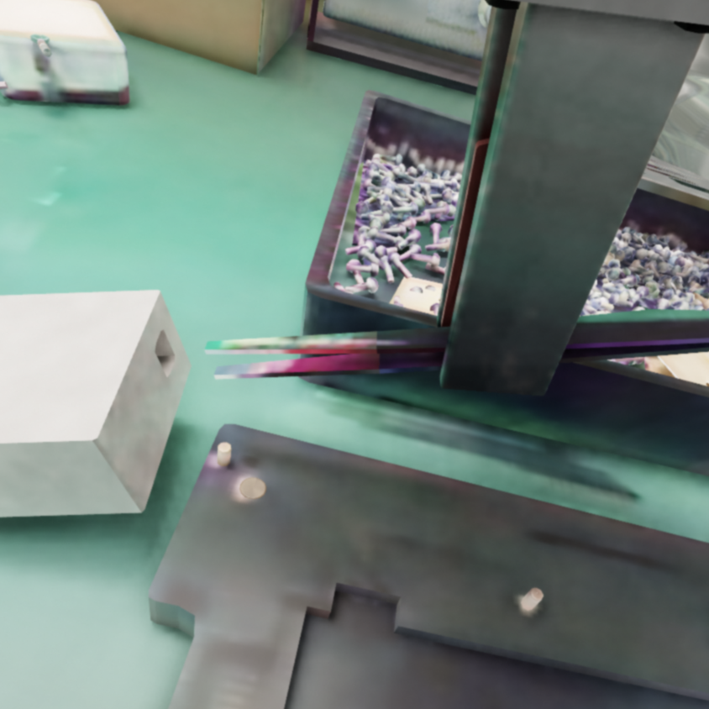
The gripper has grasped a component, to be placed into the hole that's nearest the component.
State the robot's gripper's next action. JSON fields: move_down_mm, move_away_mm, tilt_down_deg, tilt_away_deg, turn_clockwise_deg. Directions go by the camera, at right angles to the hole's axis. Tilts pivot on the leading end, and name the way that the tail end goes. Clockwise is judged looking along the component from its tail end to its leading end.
{"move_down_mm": -1.9, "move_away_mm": 4.9, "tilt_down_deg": 1, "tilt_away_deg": 1, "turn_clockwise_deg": -6}
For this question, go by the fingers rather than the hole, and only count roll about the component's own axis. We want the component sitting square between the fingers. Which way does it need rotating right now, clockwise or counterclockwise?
It needs rotating counterclockwise, by 6°.
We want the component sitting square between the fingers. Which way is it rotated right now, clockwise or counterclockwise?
Right now it's rotated clockwise, by 6°.
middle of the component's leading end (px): [211, 360]
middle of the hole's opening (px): [165, 353]
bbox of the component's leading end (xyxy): [204, 341, 217, 379]
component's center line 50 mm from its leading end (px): [436, 348]
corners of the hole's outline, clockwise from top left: [162, 326], [176, 357], [168, 380], [153, 349]
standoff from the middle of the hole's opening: 12 mm
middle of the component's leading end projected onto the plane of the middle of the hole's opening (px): [156, 362]
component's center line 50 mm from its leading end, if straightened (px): [436, 352]
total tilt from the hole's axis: 1°
